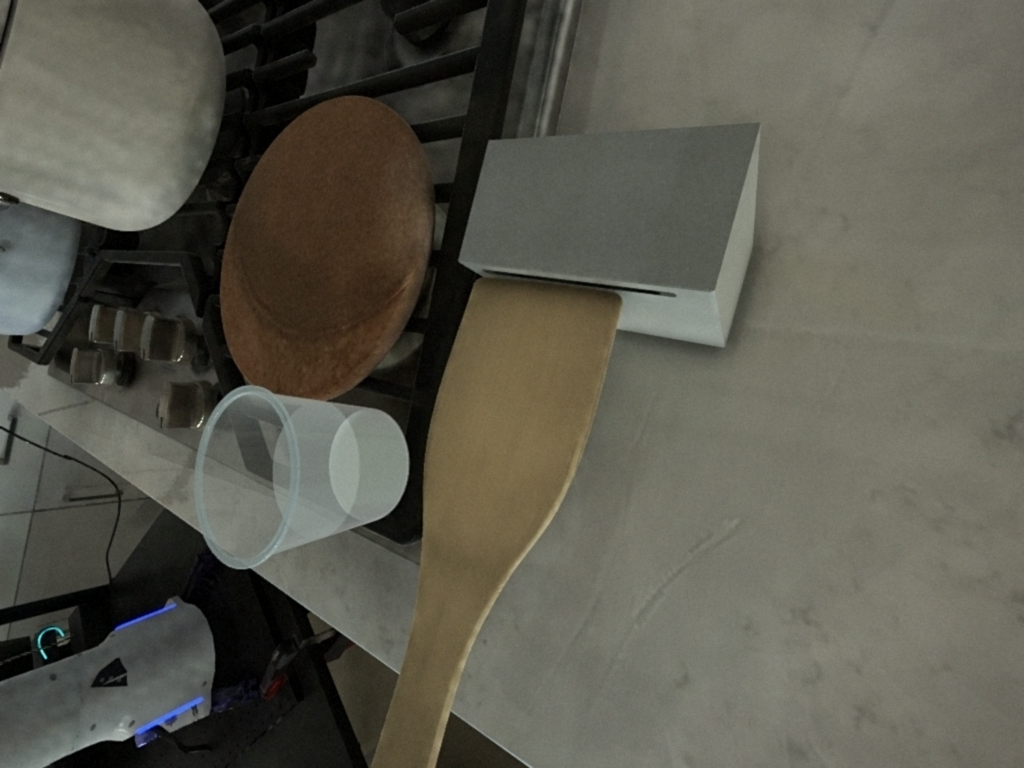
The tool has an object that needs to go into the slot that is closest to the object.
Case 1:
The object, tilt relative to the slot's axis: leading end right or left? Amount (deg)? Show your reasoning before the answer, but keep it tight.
Leading end at [544, 282]
50 mm back along its center line: [505, 417]
If it were straight, that would be at [508, 417]
The difference has a component of 2.9 px left
At about 2.8 px/mm, that's 2.9 / 2.8 = 1.0 mm
Its rear end leans asin(1.0 / 50) = 1° that way, so its leading end points right
Answer: 1° right
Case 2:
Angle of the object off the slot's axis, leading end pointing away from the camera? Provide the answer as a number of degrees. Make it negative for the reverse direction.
4
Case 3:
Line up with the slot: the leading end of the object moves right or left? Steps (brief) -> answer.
Leading end at [544, 282], slot at [568, 281]
Gap along the axis ≈ 0.6 mm
Pushed straight in, it lands at [544, 281]
Its miss has a component of 22.9 px left
Scale that way ≈ 2.88 px/mm
Offset = 22.9 / 2.88 = 8.0 mm
Answer: Right
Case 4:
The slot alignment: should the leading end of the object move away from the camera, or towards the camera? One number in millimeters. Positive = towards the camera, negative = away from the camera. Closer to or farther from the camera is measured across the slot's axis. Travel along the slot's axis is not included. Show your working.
Leading end at [544, 282], slot at [568, 281]
Gap along the axis ≈ 0.6 mm
Pushed straight in, it lands at [544, 281]
Its miss has a component of 5.2 px away from the camera
Scale that way ≈ 0.67 px/mm
Offset = 5.2 / 0.67 = 7.8 mm
Answer: 7.8
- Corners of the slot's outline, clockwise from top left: [490, 270], [659, 291], [661, 295], [496, 274]
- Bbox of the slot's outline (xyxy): [490, 270, 661, 295]
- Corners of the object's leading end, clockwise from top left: [480, 274], [617, 289], [619, 292], [484, 277]
